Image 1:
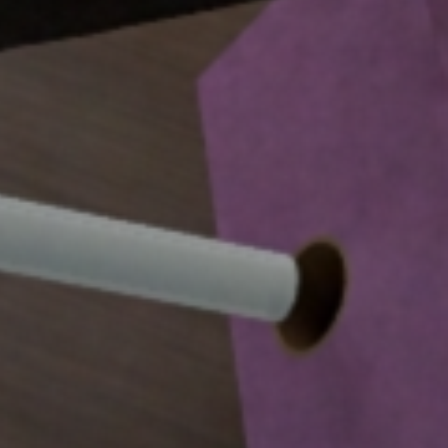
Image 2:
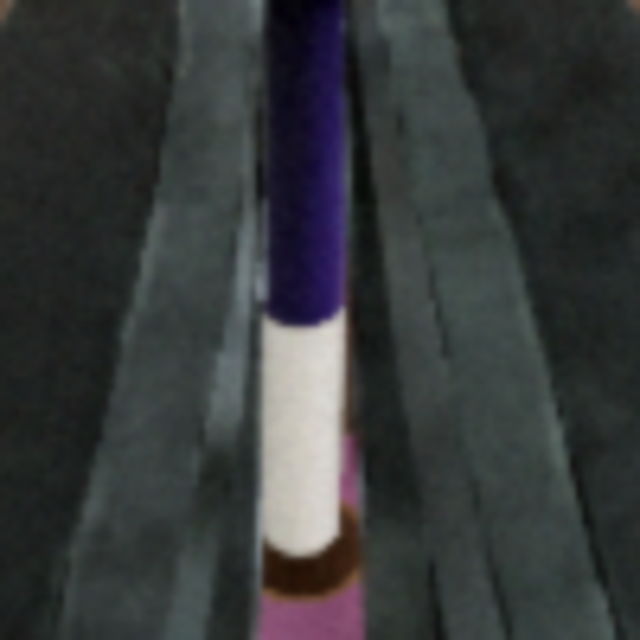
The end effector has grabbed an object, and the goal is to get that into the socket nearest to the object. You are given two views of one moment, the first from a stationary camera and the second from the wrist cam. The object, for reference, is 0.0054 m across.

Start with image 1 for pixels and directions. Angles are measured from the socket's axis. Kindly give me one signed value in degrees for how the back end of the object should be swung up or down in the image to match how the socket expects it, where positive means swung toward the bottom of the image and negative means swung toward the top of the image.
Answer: -6°
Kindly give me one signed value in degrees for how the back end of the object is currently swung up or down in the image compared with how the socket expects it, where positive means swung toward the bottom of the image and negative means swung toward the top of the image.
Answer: +6°
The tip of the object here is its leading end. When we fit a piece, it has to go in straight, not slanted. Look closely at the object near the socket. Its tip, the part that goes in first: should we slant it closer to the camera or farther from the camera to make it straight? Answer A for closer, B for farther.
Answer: B
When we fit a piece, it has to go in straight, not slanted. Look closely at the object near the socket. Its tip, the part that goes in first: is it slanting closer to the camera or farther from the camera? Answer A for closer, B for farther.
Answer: A
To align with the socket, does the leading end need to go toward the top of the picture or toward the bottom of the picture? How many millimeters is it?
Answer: 0.2 mm up
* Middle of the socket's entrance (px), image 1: (310, 295)
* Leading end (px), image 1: (280, 288)
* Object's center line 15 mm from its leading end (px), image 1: (109, 254)
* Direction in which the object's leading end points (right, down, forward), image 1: [0.87, 0.22, 0.45]
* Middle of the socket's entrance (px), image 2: (300, 545)
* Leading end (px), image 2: (300, 526)
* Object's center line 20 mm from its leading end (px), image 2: (301, 358)
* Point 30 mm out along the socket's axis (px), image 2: (300, 337)
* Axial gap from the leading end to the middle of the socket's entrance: 2.9 mm
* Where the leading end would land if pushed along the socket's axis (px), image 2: (300, 543)
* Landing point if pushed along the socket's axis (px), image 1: (308, 297)
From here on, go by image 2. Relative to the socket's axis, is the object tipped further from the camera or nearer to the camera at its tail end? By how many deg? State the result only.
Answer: 8° further
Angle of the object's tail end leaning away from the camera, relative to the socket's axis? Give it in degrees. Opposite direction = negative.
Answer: 8
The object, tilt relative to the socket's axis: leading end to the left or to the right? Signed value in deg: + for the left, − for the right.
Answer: 0
